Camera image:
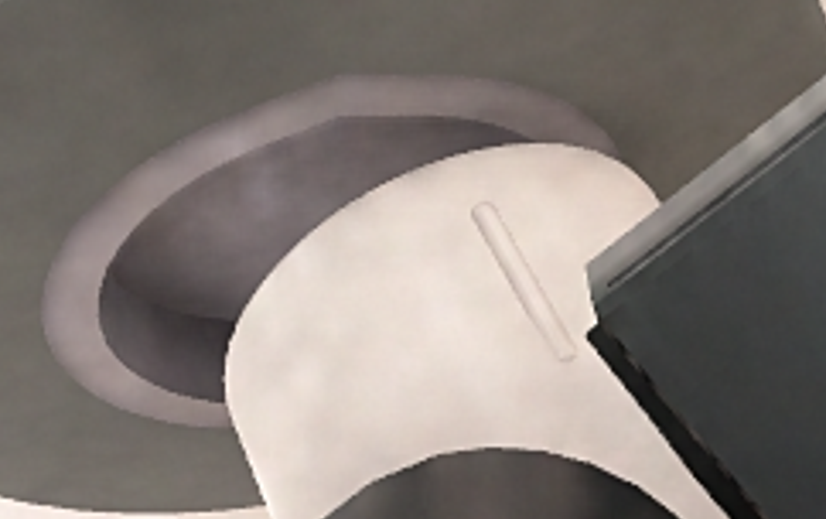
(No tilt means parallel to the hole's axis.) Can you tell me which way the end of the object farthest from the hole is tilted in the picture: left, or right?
Right
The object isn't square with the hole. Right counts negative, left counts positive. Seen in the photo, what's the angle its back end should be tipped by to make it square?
8°
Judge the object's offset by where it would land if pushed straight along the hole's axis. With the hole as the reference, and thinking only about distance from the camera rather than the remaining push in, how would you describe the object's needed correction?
Closer to the camera
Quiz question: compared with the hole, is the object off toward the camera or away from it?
Away from it
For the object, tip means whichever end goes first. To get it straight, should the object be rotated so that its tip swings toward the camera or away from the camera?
Toward the camera
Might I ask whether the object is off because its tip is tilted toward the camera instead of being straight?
No
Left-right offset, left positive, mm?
-8 mm
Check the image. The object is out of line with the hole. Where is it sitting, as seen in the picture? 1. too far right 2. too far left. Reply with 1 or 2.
1
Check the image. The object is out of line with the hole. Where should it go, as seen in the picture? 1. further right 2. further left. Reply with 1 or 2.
2
